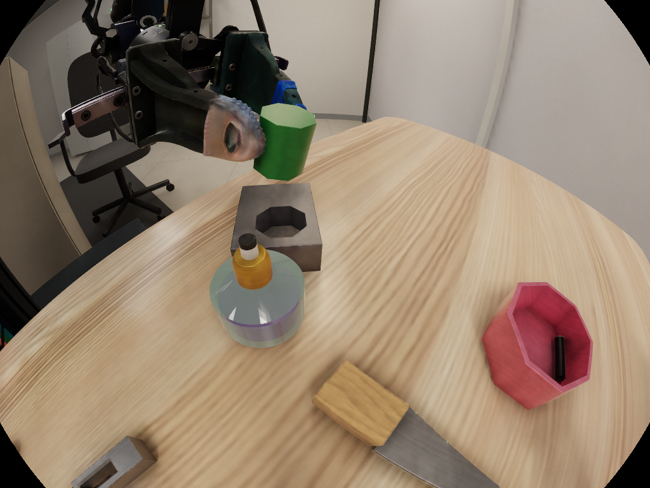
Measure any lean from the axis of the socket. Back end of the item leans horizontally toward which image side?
Right
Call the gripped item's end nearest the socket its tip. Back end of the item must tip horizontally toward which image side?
Left
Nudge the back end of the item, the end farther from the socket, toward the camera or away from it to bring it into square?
Away from it
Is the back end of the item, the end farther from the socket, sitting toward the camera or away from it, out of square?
Toward the camera
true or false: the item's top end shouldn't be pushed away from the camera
false
